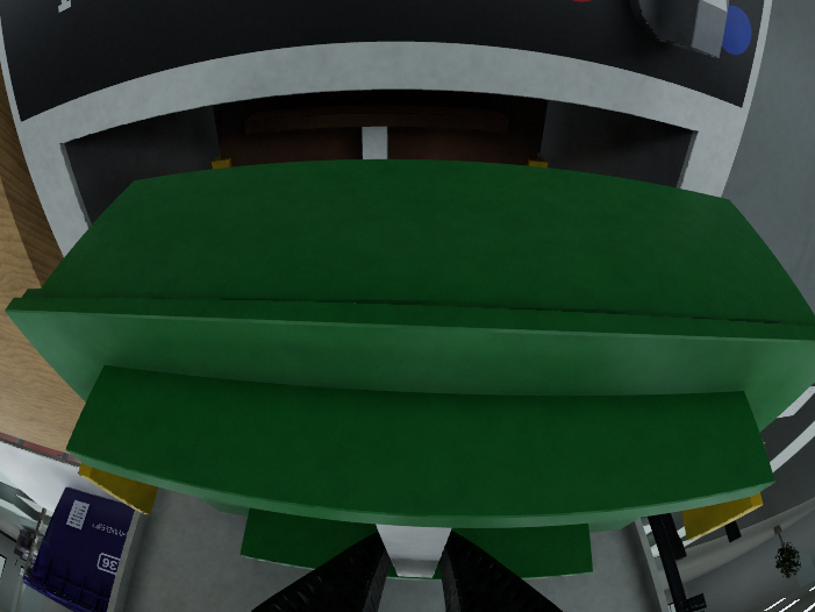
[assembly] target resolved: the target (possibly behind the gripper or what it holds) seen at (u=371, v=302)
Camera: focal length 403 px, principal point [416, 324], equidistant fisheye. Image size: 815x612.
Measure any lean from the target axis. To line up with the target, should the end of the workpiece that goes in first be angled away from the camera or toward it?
away
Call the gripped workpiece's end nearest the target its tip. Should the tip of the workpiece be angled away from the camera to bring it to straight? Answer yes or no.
yes
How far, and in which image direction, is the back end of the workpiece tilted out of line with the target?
5° to the left
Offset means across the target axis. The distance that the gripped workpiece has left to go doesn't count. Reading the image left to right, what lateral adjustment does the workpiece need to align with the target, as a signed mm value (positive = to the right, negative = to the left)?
-22.3 mm
